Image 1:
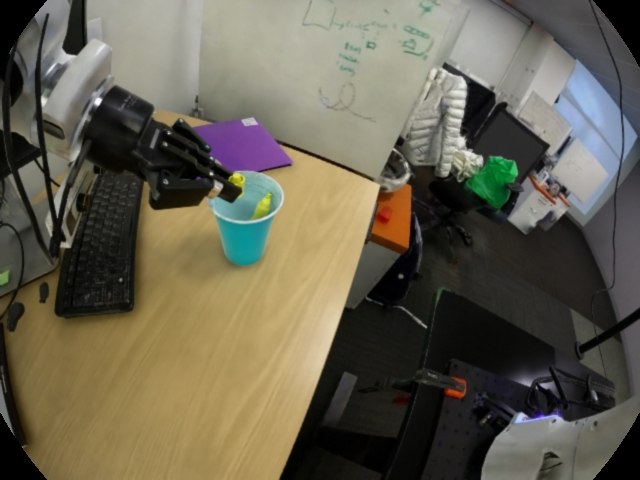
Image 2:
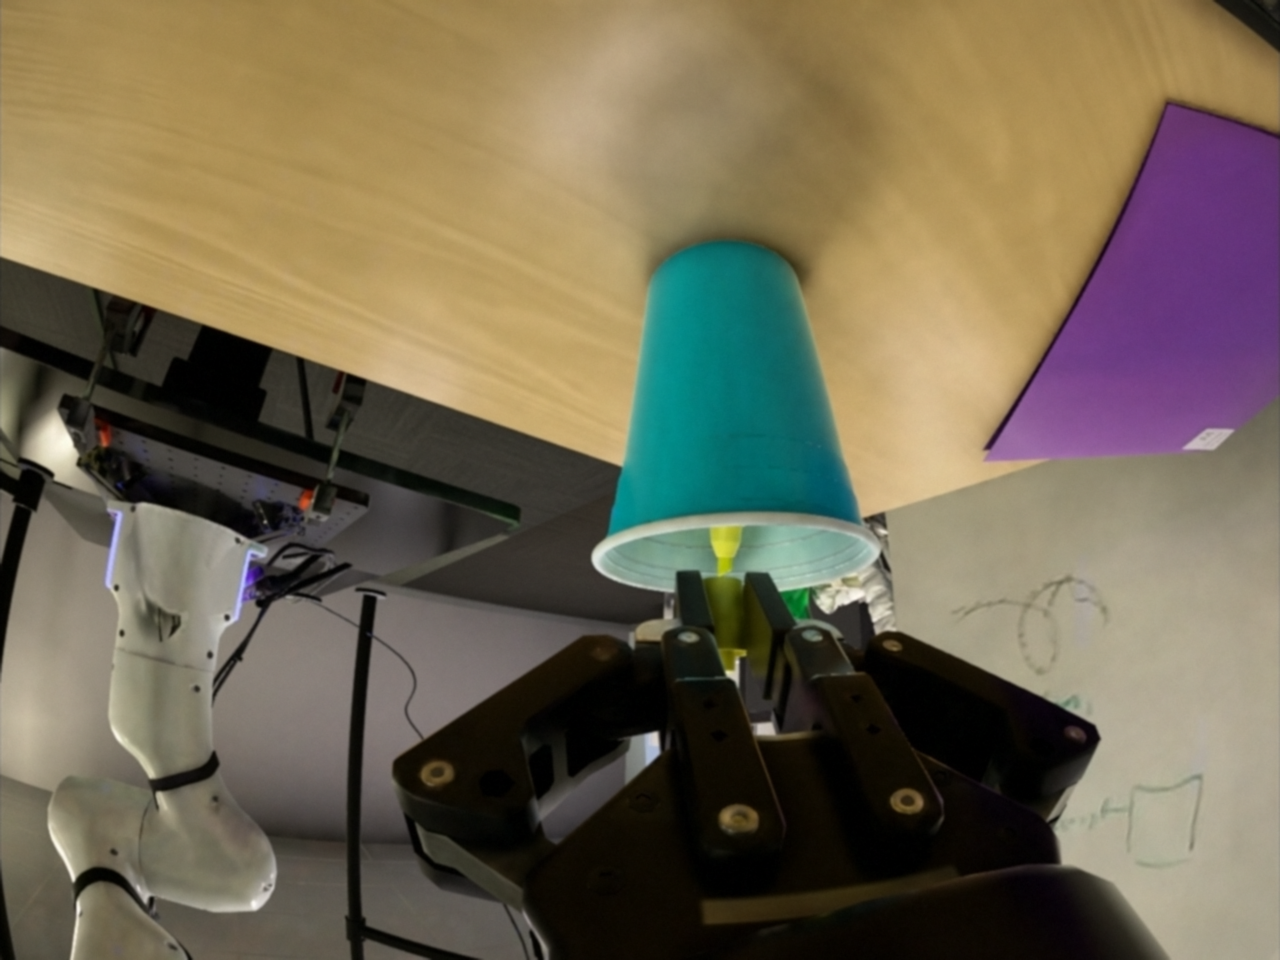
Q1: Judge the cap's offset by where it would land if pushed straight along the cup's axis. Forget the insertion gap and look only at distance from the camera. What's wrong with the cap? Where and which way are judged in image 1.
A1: Too close to the camera.

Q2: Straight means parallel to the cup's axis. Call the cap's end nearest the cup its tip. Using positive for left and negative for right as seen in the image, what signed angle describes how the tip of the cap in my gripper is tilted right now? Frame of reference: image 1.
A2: -3°

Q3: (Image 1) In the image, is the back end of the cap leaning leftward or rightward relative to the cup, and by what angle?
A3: Leftward, 3°

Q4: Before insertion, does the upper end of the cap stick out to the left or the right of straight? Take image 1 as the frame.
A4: left

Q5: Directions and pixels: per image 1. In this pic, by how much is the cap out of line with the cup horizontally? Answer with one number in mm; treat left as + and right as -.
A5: +9.4 mm

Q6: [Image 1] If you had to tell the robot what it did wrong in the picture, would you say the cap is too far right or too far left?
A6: I'd say it's too far left.

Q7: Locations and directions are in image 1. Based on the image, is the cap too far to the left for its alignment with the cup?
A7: Yes
